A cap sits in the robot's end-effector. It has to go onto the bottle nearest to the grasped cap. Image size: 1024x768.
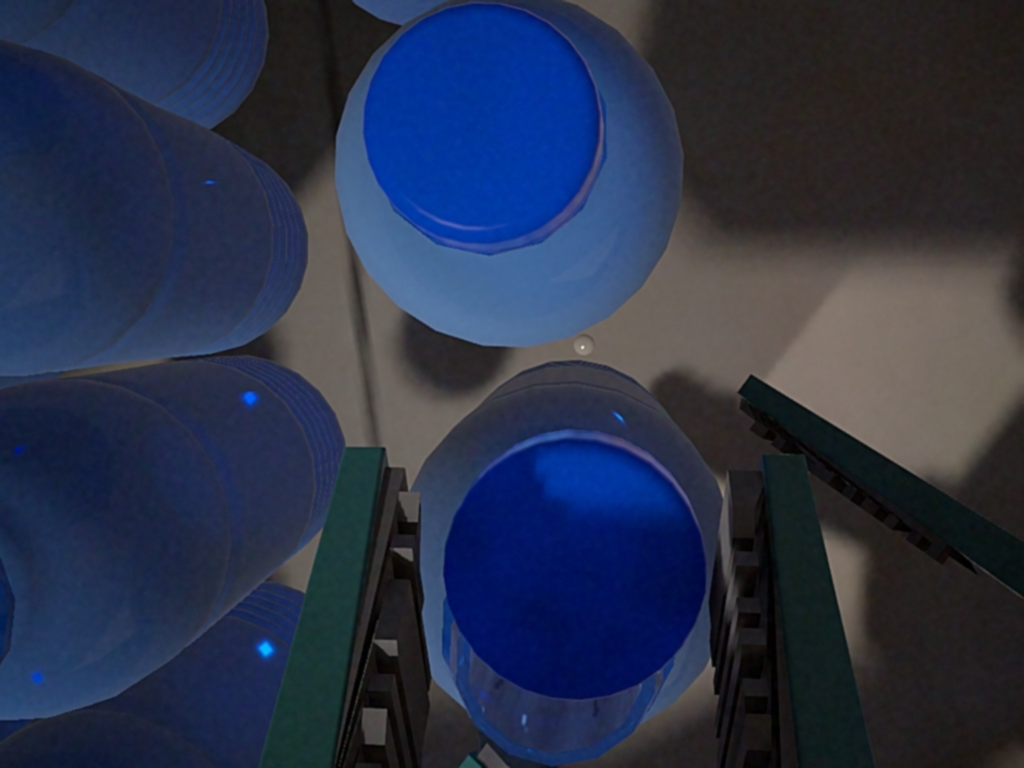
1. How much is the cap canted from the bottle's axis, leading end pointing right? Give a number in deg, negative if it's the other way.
0
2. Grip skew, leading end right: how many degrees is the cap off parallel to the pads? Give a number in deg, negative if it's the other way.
0
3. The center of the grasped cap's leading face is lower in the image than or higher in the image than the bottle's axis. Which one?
higher
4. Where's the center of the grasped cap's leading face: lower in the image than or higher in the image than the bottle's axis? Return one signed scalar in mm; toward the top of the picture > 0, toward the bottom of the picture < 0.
+14.1
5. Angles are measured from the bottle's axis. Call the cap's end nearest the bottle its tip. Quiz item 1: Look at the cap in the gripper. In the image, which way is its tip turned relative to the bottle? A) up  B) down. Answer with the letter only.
B
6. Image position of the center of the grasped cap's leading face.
(575,554)
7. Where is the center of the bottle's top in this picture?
(555,666)
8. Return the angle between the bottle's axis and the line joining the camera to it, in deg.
16
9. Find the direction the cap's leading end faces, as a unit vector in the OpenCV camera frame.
[0.06, 0.01, 1.00]
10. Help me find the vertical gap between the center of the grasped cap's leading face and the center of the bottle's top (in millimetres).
2.8
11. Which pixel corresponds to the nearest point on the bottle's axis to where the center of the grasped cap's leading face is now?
(555,673)
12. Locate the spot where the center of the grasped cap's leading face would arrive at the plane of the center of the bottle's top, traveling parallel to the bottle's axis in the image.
(575,549)
